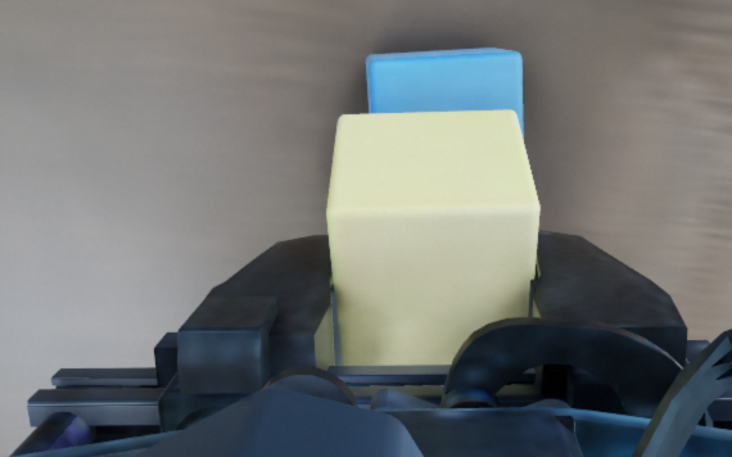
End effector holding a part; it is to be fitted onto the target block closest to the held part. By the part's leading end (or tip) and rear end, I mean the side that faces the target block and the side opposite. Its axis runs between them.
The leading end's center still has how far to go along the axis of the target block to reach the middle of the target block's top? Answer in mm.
Hard to tell from nearly end-on: about 2 to 20 mm. A look from the side would help.
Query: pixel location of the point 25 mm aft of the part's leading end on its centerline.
(433, 354)
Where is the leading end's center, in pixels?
(429, 261)
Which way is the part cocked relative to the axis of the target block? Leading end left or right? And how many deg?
Right, 3°
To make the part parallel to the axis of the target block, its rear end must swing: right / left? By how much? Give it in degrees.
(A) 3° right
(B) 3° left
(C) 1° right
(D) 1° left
A
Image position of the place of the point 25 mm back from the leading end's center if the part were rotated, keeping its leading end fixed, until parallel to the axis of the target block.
(444, 305)
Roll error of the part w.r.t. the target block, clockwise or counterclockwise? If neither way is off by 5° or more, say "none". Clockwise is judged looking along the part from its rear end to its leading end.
none
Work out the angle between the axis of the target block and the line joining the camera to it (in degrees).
14°
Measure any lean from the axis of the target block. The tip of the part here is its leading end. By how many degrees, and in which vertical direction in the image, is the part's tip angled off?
21° up
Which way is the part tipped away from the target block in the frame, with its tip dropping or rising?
rising
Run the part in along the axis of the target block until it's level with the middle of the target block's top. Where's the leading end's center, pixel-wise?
(422, 242)
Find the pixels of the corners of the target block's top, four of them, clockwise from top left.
(367, 58), (524, 49), (529, 351), (386, 361)
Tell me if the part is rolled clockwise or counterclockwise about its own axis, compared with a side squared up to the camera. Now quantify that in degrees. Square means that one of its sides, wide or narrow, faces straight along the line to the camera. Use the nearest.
Clockwise, 2°
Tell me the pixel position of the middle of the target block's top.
(452, 212)
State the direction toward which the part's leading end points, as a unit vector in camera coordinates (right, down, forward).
[-0.01, -0.59, 0.81]
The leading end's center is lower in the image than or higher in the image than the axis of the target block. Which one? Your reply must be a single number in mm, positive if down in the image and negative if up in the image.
5.9
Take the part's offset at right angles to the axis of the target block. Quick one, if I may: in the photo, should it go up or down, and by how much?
Up, 5.9 mm
